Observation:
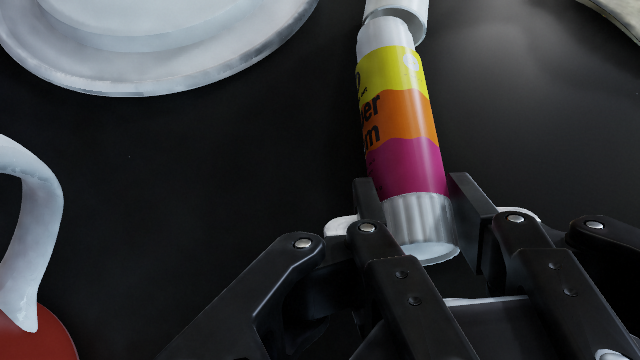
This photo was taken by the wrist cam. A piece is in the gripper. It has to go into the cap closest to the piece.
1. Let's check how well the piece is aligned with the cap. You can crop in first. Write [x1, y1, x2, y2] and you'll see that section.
[210, 0, 490, 280]
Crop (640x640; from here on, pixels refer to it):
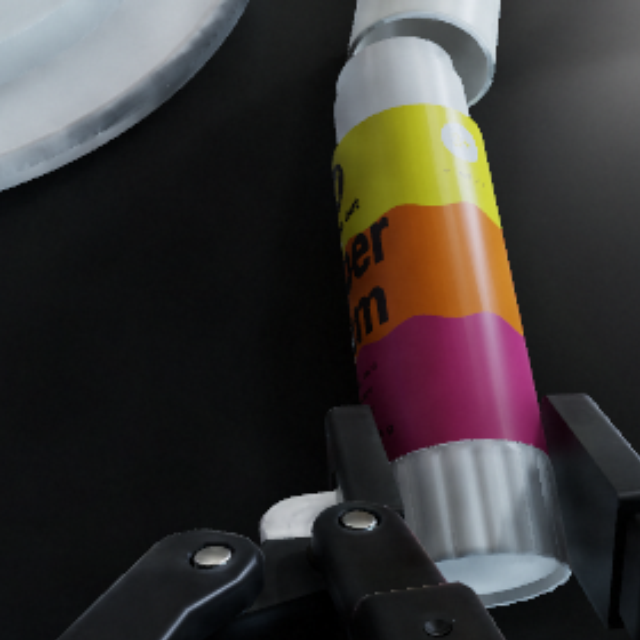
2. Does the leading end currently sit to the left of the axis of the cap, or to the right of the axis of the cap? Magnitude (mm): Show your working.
Leading end at (394, 80), cap at (419, 70)
Gap along the axis ≈ 4.4 mm
Pushed straight in, it lands at (396, 64)
Its miss has a component of 22.7 px to the left
Scale that way ≈ 4.86 px/mm
Offset = 22.7 / 4.86 = 4.7 mm
Final answer: Left, 4.7 mm
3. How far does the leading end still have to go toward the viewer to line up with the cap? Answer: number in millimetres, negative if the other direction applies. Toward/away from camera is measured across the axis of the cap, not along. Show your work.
Leading end at (394, 80), cap at (419, 70)
Gap along the axis ≈ 4.4 mm
Pushed straight in, it lands at (396, 64)
Its miss has a component of 2.8 px toward the viewer
Scale that way ≈ 3.56 px/mm
Offset = 2.8 / 3.56 = 0.8 mm
Final answer: -0.8
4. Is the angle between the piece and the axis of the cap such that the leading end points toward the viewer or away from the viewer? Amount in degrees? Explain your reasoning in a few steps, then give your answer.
If it were straight, the piece would be seen about 47° from end-on
It's seen about 46° from end-on
Its back end leans 47 - 46 = 1° toward the viewer, so its leading end points away from the viewer
Final answer: Away, 1 degree
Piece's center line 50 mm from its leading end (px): (427, 282)
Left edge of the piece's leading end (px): (336, 84)
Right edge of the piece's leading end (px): (452, 77)
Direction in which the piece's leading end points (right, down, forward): [-0.06, -0.89, 0.46]
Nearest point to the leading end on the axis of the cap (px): (416, 86)
